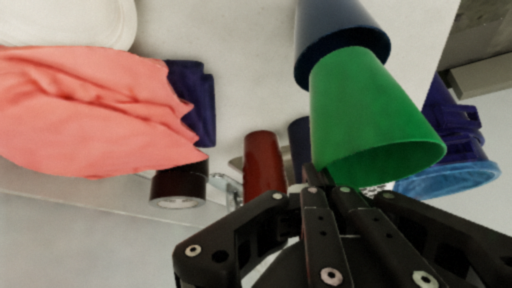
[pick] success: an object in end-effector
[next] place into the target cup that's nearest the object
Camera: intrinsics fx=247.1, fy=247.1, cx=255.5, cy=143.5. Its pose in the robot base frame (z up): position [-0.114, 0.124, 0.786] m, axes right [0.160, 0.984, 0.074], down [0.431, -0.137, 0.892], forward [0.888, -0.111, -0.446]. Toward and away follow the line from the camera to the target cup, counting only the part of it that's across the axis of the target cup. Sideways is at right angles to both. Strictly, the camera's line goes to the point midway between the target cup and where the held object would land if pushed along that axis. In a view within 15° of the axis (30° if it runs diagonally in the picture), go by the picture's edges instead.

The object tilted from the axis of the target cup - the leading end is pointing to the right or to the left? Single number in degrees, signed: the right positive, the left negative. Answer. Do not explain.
-2
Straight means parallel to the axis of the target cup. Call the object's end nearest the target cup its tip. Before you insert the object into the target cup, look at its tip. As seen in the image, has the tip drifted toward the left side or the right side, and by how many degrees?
The left side, 2 degrees
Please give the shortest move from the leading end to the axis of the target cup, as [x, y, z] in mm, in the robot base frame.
[10.2, 4.3, 0.0]
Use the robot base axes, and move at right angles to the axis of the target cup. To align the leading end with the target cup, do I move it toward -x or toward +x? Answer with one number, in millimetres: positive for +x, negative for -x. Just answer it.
+10.2
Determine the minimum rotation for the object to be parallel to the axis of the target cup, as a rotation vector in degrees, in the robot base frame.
[2, 1, 0]
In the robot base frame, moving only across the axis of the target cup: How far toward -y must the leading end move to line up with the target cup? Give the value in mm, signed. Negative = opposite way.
-4.3
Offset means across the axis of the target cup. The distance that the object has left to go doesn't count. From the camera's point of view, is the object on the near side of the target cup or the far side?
The near side.
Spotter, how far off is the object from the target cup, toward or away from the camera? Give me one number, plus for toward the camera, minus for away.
+11.1 mm
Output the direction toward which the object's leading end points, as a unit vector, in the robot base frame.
[0.02, -0.03, -1.00]
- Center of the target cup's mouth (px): (340, 65)
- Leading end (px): (341, 72)
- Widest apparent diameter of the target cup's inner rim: 99 px
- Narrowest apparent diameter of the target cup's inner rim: 58 px
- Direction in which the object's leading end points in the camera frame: [-0.10, -0.88, 0.47]
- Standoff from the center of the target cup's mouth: 15.7 mm
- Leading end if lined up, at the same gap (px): (344, 80)
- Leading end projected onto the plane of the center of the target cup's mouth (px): (336, 57)
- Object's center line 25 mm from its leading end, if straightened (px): (348, 97)
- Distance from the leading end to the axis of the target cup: 11.1 mm
